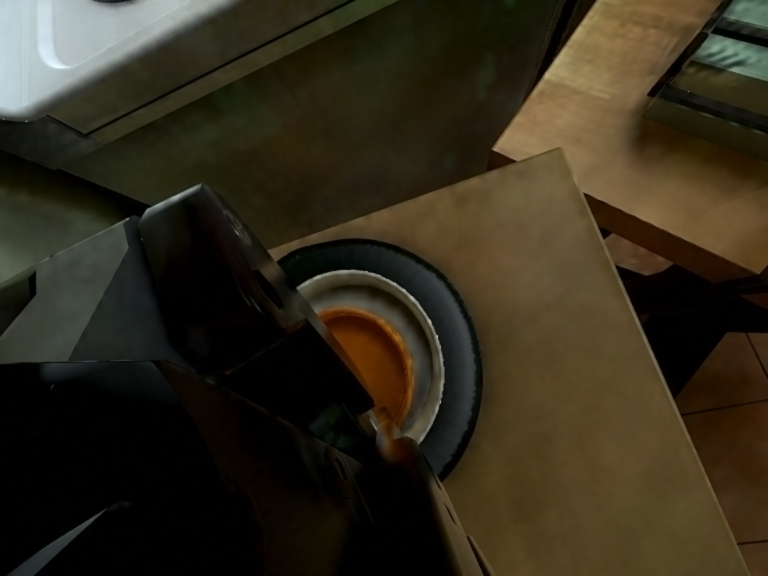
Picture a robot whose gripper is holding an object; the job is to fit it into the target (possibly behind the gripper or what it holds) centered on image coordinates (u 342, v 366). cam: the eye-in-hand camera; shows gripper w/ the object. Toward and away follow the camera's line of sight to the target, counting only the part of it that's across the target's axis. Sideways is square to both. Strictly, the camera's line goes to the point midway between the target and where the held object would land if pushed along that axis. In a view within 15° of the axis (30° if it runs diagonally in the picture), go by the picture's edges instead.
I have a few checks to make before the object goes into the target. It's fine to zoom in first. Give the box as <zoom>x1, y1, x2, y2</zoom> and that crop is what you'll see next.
<zoom>150, 190, 510, 550</zoom>
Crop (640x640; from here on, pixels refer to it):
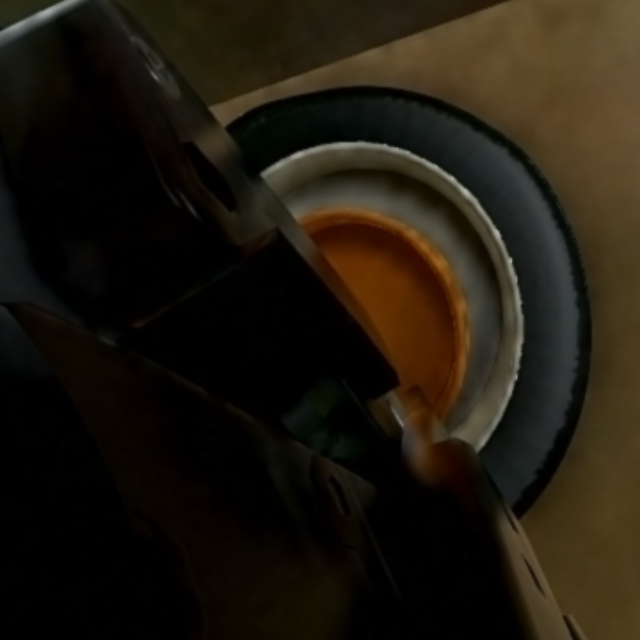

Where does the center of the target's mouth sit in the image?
(341, 314)

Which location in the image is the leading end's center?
(356, 327)

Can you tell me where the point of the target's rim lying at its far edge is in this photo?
(204, 379)

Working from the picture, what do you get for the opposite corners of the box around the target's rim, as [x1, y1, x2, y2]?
[196, 149, 511, 494]

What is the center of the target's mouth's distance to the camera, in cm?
13.4 cm

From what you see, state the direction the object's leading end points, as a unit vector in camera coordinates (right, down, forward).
[0.24, 0.12, 0.96]

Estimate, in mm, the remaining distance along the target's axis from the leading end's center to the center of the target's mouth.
4.6 mm

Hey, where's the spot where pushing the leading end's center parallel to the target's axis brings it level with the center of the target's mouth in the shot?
(362, 324)

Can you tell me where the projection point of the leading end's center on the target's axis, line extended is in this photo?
(335, 316)

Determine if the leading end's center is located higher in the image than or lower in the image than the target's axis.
lower

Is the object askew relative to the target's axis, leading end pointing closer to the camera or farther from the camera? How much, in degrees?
closer, 1°

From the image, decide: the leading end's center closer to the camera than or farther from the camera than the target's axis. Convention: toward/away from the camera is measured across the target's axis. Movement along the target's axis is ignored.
closer

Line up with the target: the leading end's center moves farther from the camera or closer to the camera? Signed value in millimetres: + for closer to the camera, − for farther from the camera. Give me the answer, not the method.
-4.3
